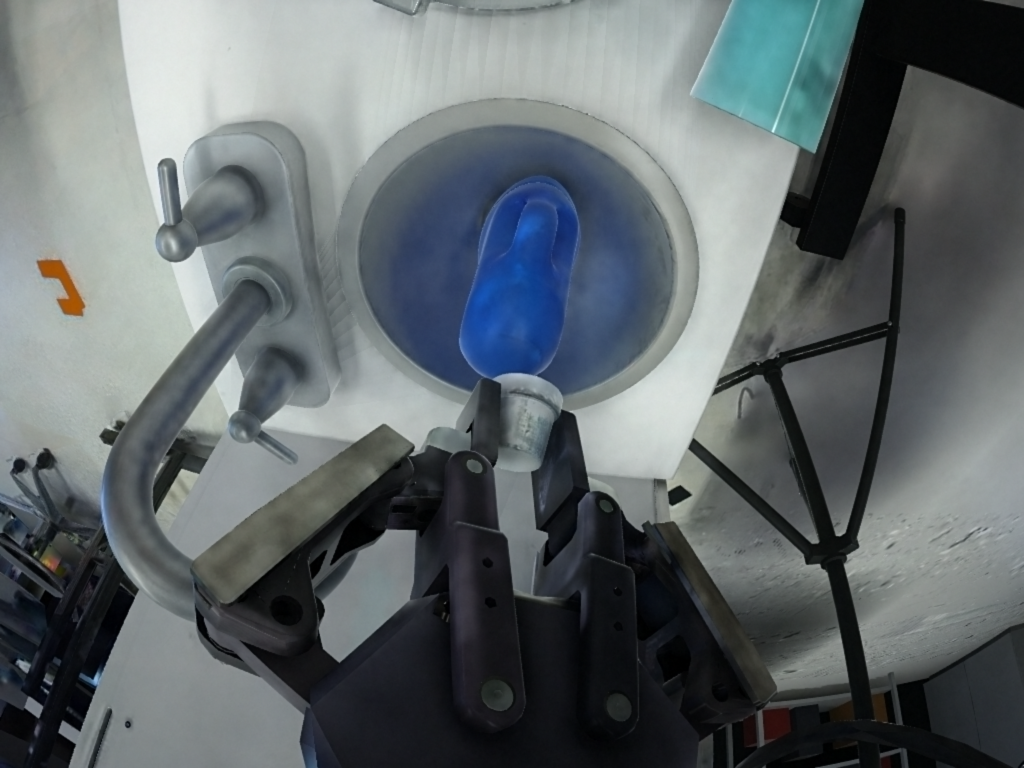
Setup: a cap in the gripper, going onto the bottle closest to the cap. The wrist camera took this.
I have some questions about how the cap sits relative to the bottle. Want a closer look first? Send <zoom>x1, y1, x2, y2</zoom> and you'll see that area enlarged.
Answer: <zoom>430, 280, 610, 460</zoom>
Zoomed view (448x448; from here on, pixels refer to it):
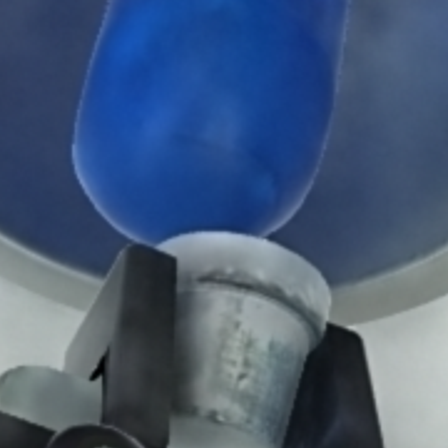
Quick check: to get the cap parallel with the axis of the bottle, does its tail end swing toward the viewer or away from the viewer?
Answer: Toward
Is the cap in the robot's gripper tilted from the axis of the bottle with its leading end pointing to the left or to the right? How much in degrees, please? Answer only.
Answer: 3.1 deg right
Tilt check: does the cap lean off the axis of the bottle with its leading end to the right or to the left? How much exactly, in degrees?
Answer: 3.1 deg right
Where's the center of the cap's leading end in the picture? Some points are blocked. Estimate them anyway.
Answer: (236, 284)
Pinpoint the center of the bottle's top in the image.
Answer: (193, 186)
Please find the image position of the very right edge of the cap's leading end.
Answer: (329, 303)
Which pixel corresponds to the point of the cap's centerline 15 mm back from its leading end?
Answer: (216, 382)
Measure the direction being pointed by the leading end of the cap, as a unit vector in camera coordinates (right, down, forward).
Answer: [0.19, -0.83, 0.53]
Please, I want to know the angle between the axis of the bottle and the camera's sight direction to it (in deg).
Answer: 39.4
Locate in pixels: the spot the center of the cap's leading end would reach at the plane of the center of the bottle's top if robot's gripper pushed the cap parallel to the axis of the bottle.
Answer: (248, 191)
